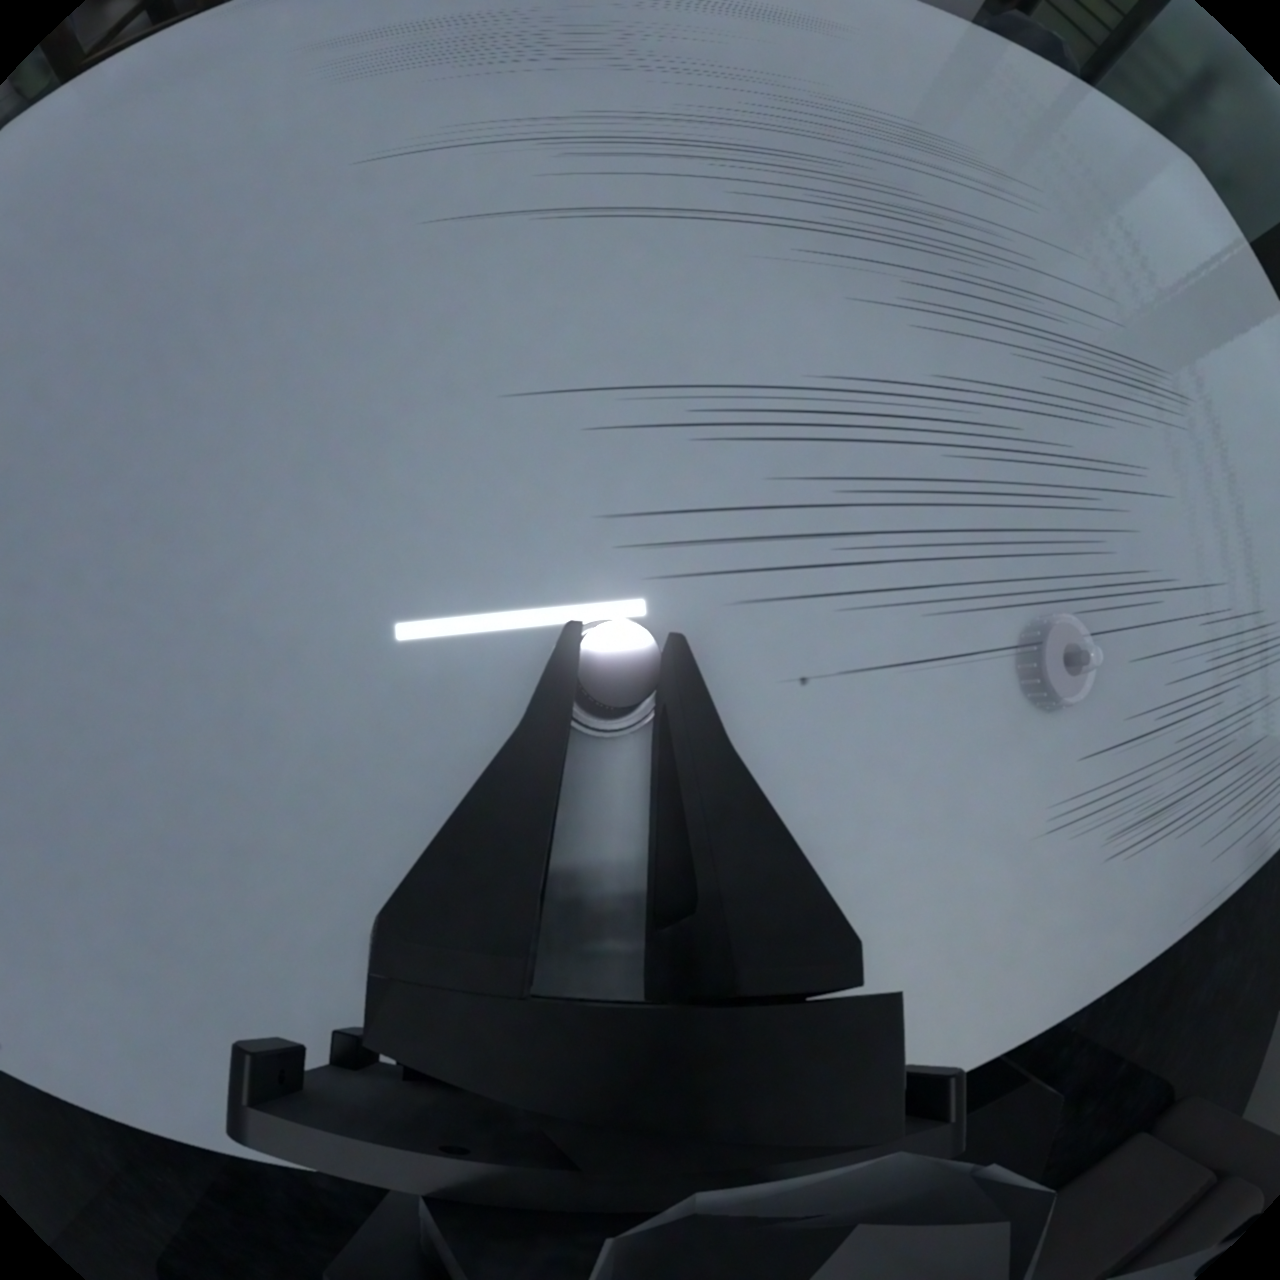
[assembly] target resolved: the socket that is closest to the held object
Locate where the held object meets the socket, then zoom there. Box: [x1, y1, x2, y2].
[530, 580, 750, 800]
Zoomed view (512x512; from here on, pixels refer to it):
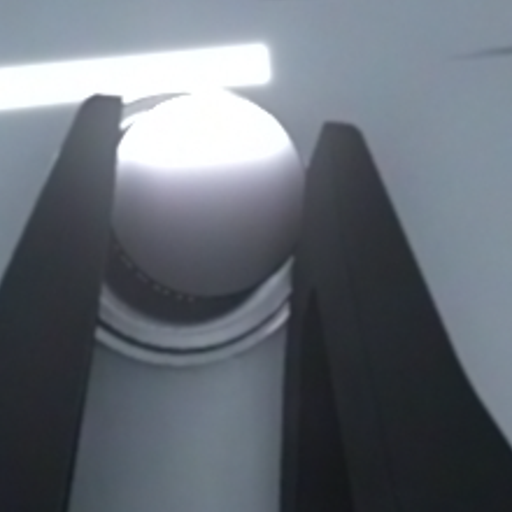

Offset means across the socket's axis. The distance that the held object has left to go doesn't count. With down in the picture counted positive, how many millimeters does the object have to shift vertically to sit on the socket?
2.0 mm

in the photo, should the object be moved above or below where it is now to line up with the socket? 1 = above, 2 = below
2

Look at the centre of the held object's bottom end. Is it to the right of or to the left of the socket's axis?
right

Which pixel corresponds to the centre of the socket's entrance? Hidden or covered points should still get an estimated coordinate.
[184, 219]

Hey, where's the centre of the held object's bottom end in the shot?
[205, 198]

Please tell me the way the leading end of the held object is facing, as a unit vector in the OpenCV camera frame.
[-0.13, 0.12, 0.98]

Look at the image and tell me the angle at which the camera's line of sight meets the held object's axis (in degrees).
7

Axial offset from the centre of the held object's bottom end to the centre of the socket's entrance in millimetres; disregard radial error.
Unclear when looking along the axis: about 0 to 13 mm. A side view would help.

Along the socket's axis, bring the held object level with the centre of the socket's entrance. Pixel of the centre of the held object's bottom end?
[202, 200]
